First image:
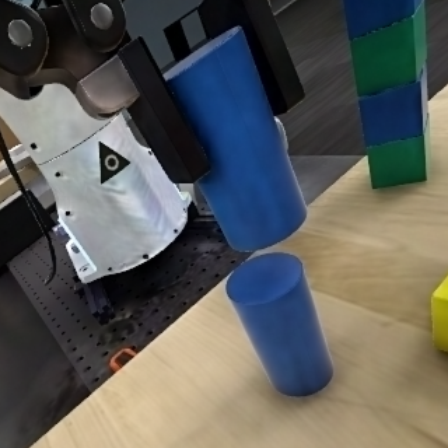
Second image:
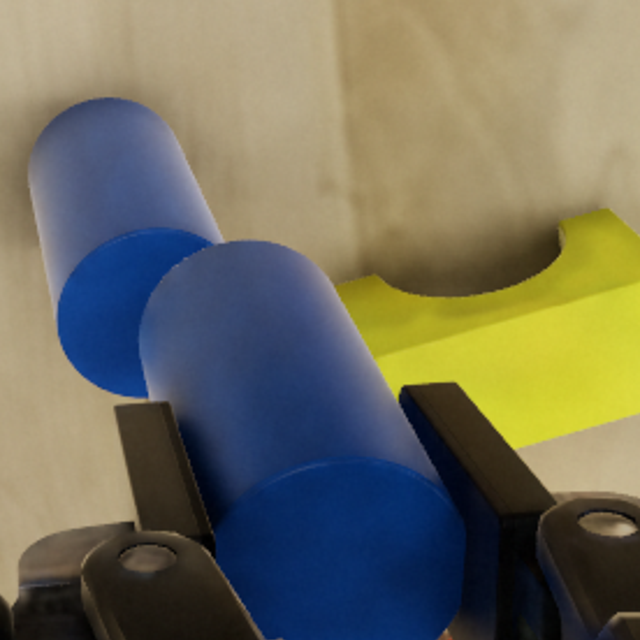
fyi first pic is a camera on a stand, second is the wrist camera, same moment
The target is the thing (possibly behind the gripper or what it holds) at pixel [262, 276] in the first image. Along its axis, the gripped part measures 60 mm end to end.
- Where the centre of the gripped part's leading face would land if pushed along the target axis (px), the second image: (220, 287)
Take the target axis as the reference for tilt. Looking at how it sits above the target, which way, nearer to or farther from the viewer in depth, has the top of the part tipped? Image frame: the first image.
Away from the viewer
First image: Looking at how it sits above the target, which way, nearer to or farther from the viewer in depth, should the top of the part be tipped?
Toward the viewer
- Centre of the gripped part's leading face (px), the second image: (240, 333)
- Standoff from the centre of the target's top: 0.0147 m
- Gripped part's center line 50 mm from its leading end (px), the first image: (206, 91)
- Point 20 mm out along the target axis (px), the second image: (174, 384)
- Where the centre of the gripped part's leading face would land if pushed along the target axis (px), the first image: (277, 257)
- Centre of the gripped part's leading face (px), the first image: (266, 226)
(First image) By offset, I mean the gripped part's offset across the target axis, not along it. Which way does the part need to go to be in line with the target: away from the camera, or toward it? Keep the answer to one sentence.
It needs to go toward the camera.
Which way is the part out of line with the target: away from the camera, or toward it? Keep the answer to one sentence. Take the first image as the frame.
It is out of line away from the camera.
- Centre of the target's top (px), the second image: (152, 317)
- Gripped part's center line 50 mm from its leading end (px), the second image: (315, 529)
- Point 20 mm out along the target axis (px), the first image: (245, 233)
